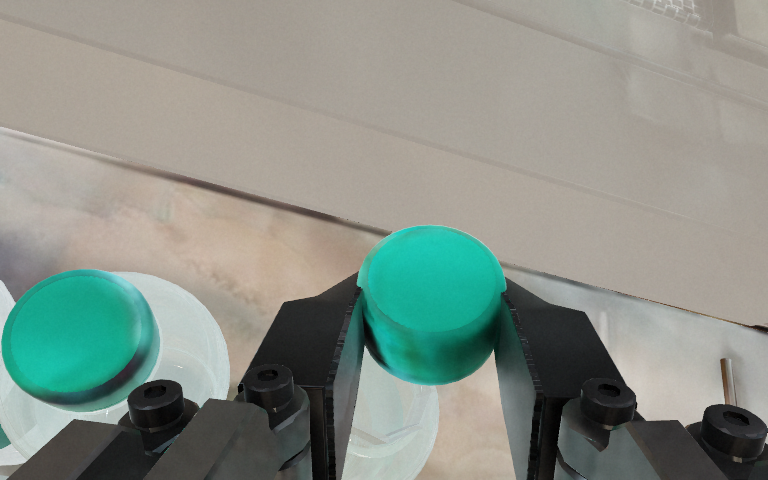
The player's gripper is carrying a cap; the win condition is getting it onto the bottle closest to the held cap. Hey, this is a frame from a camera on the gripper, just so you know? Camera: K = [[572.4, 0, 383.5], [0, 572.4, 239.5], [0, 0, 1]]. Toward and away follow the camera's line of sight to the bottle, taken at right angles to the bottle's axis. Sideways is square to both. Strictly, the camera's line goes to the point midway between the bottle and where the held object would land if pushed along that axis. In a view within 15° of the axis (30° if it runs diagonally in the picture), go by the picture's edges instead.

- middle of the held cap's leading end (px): [429, 322]
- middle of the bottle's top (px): [388, 388]
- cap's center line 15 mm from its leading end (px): [431, 284]
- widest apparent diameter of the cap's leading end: 137 px
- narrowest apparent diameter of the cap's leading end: 117 px
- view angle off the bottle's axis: 18 deg
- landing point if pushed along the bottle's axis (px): [402, 340]
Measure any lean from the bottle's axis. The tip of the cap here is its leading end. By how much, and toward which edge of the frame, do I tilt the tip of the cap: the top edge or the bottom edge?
24° toward the top edge
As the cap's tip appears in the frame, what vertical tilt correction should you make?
Tip tilted up
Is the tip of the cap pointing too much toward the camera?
No
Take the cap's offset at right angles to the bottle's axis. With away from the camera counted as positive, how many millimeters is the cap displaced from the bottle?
9 mm
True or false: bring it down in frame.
True
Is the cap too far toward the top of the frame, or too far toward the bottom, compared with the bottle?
Too far toward the top
